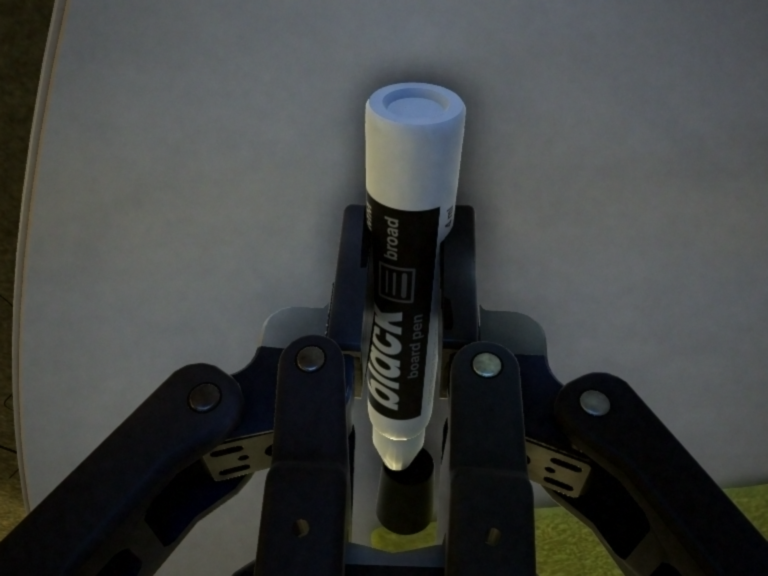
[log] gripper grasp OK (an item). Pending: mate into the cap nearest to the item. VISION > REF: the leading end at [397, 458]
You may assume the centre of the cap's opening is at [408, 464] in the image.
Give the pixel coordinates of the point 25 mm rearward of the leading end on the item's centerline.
[400, 402]
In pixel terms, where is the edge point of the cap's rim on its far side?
[409, 444]
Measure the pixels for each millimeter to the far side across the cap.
2.8
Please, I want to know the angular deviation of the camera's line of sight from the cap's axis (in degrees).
37°
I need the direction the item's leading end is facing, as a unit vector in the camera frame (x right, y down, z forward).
[-0.02, 0.76, 0.65]
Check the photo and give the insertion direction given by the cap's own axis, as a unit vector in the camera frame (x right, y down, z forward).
[-0.03, 0.78, 0.62]
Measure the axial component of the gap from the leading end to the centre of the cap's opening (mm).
2.8 mm
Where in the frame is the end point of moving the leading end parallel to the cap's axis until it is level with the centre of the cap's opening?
[396, 464]
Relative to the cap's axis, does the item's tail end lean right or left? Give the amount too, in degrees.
Left, 1°
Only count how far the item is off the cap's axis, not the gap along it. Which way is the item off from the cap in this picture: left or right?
left
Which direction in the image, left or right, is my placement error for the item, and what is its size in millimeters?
Left, 3.4 mm
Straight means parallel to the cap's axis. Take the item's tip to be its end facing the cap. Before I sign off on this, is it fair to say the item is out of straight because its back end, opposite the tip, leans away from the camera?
No
